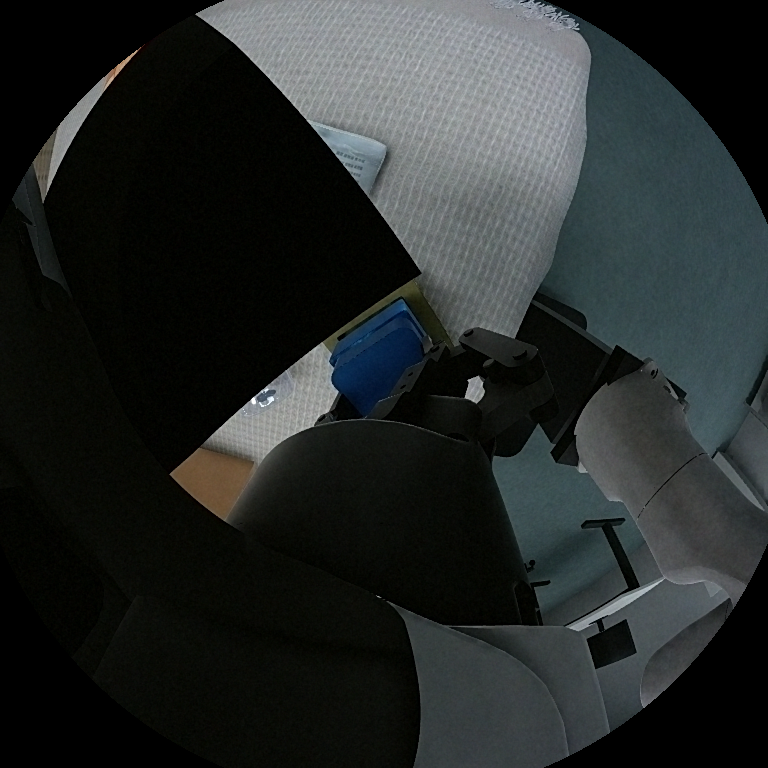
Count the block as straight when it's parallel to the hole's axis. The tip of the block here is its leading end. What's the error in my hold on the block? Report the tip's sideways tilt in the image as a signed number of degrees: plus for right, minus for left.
-2°
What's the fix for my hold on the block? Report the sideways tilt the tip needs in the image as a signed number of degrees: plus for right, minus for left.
2°
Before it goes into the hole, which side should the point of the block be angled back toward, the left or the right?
It should be angled back toward the right.
